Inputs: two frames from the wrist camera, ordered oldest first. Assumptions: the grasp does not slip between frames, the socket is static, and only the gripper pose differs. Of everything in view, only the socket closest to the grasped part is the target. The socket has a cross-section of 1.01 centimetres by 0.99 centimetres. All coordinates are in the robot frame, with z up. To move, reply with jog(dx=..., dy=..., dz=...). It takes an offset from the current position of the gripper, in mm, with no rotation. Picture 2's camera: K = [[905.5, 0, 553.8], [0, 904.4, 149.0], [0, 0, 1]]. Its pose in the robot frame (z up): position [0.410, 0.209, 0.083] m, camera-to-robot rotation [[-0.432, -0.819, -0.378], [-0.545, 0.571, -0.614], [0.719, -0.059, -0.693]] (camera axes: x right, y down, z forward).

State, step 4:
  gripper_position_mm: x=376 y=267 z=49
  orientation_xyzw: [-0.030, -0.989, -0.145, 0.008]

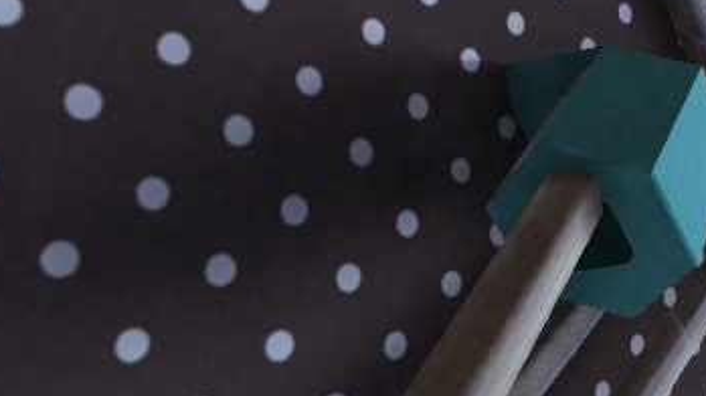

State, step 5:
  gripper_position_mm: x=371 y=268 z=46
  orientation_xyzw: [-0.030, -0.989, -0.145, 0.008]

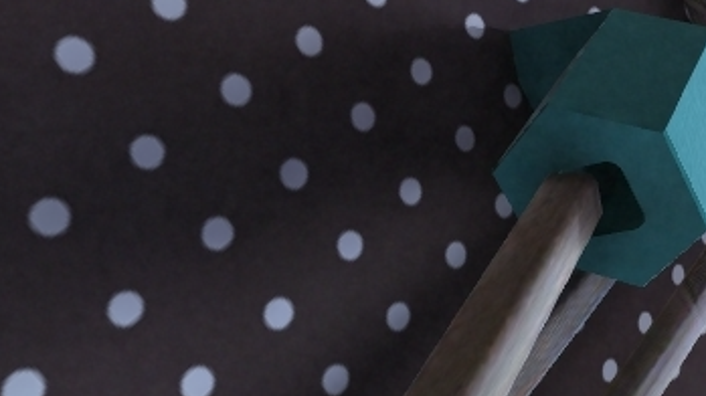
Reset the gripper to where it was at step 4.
jog(dx=5, dy=-1, dz=3)
